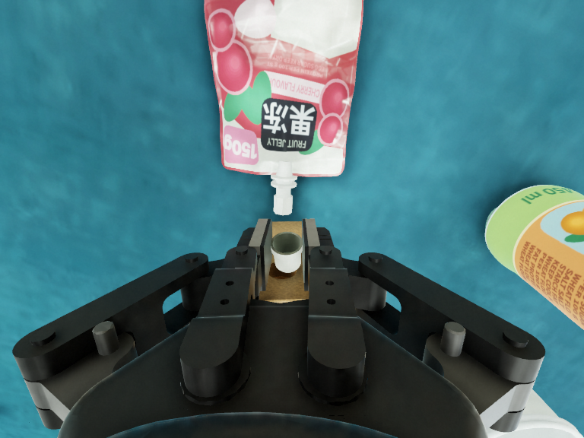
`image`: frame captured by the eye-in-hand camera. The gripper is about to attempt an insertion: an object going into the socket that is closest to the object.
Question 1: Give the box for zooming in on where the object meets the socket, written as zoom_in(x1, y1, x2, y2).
zoom_in(230, 200, 330, 300)
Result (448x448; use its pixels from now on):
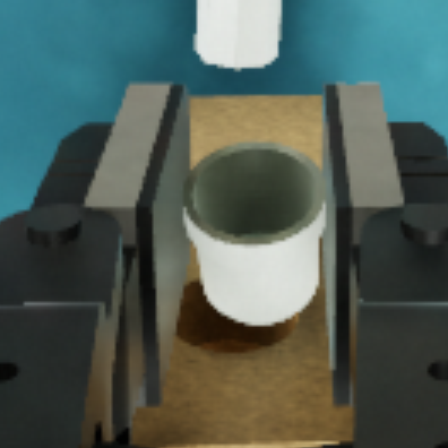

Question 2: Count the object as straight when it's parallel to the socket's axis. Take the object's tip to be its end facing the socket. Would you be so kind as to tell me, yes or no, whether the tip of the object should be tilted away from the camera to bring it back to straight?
No

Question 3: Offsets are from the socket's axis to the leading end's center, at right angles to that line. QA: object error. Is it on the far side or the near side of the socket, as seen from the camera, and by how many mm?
Far side, 2.9 mm

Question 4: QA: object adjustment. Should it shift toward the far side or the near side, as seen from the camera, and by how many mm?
Near side, 2.9 mm
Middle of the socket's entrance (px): [231, 312]
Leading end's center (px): [261, 286]
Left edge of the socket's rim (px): [162, 310]
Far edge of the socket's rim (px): [233, 274]
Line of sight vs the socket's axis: 56.4°
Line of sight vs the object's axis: 40.5°
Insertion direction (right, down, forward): [-0.03, 0.91, 0.40]
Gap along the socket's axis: 1.9 mm
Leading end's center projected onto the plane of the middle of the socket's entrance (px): [261, 299]
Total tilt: 17.5°
